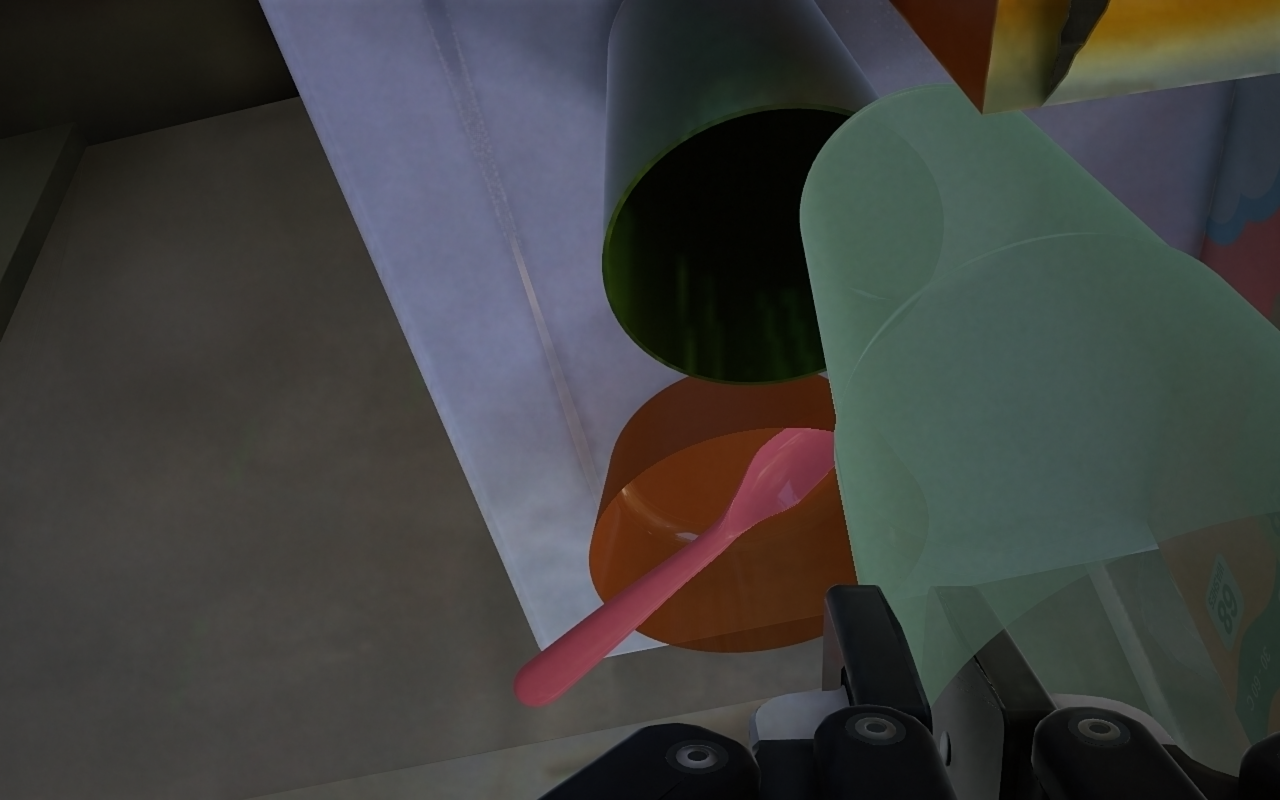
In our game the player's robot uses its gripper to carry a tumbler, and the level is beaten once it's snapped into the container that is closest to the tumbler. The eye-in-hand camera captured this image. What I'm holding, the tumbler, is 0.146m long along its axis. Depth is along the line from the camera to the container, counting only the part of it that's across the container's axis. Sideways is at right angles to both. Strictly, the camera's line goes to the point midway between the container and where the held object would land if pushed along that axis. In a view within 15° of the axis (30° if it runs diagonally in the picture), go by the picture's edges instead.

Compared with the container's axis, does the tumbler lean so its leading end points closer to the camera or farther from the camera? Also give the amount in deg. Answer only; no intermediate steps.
farther, 7°
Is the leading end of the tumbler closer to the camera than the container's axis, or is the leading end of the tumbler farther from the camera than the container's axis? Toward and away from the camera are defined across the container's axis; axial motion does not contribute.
closer
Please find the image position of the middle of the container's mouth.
(773, 256)
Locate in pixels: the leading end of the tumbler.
(920, 197)
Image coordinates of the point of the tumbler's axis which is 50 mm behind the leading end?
(989, 323)
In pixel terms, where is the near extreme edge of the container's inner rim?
(716, 123)
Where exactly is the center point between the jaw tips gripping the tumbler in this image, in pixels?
(900, 653)
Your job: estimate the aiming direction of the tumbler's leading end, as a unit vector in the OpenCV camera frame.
[-0.07, -0.59, 0.81]
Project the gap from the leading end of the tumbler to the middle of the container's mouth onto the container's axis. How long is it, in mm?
4.6 mm
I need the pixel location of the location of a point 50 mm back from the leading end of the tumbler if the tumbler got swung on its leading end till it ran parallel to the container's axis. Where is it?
(989, 349)
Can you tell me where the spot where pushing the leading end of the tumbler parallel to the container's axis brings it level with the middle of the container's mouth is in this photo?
(915, 186)
